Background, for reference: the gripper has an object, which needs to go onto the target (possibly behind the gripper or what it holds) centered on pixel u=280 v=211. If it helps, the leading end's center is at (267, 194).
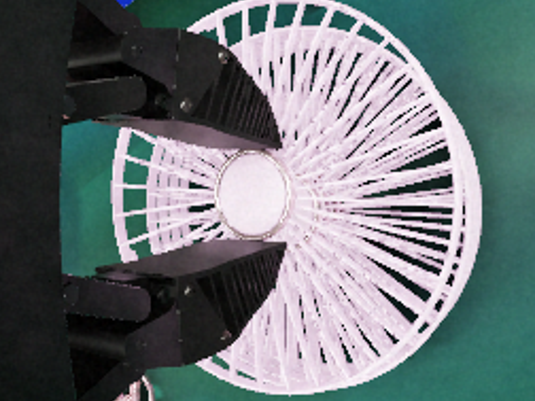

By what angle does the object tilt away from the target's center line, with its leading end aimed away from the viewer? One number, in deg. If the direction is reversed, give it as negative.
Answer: 0
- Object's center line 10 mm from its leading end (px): (253, 194)
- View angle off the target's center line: 28°
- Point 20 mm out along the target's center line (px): (253, 213)
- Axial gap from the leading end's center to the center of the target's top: 9.2 mm
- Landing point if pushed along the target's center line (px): (279, 194)
